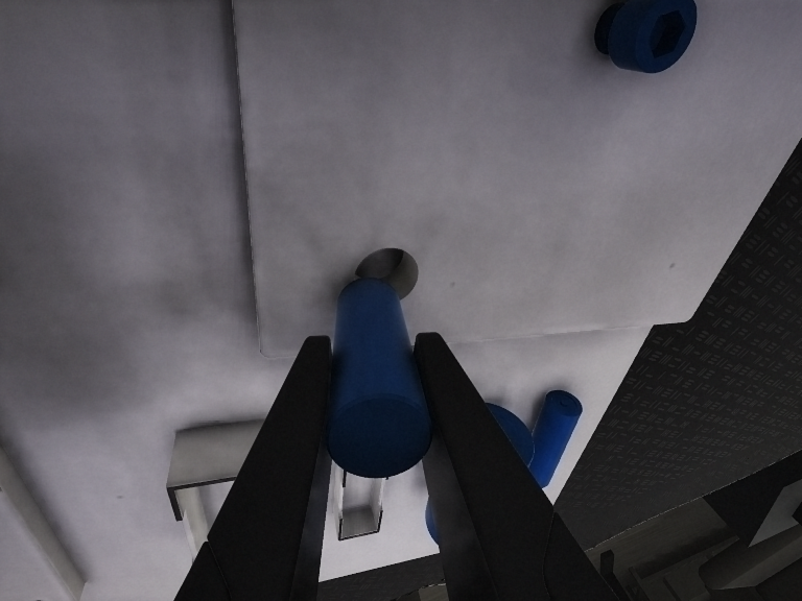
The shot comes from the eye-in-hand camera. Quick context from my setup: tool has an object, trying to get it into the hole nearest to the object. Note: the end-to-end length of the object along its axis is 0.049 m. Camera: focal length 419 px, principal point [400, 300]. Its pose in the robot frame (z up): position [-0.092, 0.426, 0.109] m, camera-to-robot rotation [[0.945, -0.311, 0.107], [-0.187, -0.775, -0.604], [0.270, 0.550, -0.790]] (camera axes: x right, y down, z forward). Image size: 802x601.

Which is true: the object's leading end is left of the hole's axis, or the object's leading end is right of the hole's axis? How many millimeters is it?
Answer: Left, 7.1 mm
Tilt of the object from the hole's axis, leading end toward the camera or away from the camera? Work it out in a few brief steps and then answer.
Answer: Leading end at [368, 306]
30 mm back along its center line: [374, 370]
If it were straight, that would be at [400, 391]
The difference has a component of 25.6 px toward the camera
At about 3.58 px/mm, that's 25.6 / 3.58 = 7.2 mm
Its tail end leans asin(7.2 / 30) = 14° that way, so its leading end points away from the camera
=> Away
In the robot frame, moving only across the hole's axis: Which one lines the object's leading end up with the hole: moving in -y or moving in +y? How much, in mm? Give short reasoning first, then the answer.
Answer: Move right ≈ 7.1 mm, along [0.99, 0.10, 0.00]
Move away from the camera ≈ -3.4 mm, along [0.10, -0.99, 0.00]
y: 7.1 × 0.1 + -3.4 × -0.99 = 4.1 mm
=> +y, 4.1 mm
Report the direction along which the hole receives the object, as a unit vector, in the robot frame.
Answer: [0.00, 0.00, -1.00]
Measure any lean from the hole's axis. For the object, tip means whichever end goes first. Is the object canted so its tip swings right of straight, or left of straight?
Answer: Right
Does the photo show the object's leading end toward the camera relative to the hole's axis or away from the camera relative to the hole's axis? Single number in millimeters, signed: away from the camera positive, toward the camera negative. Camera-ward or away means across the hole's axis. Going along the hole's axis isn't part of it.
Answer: 3.4
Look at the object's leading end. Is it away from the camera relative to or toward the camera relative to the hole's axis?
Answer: Away
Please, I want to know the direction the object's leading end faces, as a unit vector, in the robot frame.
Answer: [0.12, -0.23, -0.97]
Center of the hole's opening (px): [386, 278]
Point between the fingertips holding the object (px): [365, 348]
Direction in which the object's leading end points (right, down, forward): [-0.10, -0.39, 0.91]
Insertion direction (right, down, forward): [-0.27, -0.55, 0.79]
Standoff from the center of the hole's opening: 3.5 mm
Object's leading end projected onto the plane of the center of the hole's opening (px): [365, 298]
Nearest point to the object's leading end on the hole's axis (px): [390, 285]
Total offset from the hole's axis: 7.8 mm
